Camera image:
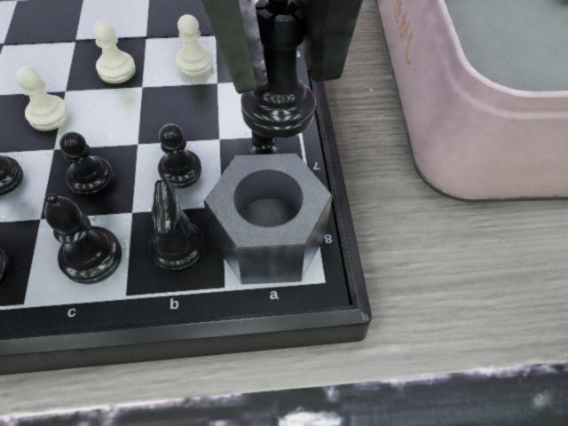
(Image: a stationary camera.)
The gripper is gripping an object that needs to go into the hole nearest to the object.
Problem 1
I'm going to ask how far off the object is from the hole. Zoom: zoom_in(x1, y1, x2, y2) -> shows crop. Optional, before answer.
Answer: zoom_in(70, 0, 400, 330)
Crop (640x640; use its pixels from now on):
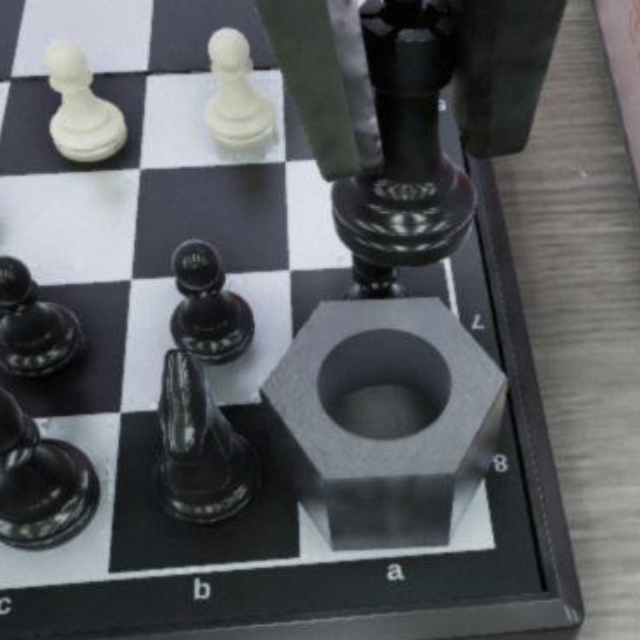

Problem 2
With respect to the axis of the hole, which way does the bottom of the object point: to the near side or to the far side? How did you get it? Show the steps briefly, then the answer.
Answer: Bottom at (402, 225)
20 mm back along its center line: (407, 78)
If it were straight, that would be at (403, 95)
The difference has a component of 19.1 px to the far side
At about 6.05 px/mm, that's 19.1 / 6.05 = 3.2 mm
Its upper end leans asin(3.2 / 20) = 9° that way, so its bottom points to the near side
Final answer: near side

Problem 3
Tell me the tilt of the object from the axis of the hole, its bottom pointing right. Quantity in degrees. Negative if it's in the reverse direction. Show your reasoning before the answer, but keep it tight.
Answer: Bottom at (402, 225)
20 mm back along its center line: (407, 78)
If it were straight, that would be at (403, 95)
The difference has a component of 4.7 px right
At about 9.17 px/mm, that's 4.7 / 9.17 = 0.5 mm
Its upper end leans asin(0.5 / 20) = 1° that way, so its bottom points left
Final answer: -1

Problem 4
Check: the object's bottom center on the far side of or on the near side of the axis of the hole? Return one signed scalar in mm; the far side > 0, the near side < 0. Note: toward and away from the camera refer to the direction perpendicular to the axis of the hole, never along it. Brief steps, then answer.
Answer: Bottom at (402, 225), hole at (384, 382)
Gap along the axis ≈ 34.4 mm
Pushed straight in, it lands at (401, 380)
Its miss has a component of 2.2 px to the far side
Scale that way ≈ 5.29 px/mm
Offset = 2.2 / 5.29 = 0.4 mm
Final answer: 0.4

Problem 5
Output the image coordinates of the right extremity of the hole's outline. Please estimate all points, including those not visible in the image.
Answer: (451, 382)

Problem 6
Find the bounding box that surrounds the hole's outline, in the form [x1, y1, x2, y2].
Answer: [316, 328, 451, 440]

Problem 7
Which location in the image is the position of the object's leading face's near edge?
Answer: (403, 270)

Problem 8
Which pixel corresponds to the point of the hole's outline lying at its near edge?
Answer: (384, 440)

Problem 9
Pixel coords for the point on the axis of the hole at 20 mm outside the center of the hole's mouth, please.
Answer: (382, 300)

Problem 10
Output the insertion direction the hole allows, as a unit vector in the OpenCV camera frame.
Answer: [-0.02, 0.54, 0.84]

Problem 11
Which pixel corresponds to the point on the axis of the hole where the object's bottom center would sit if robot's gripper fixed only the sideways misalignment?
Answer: (381, 227)
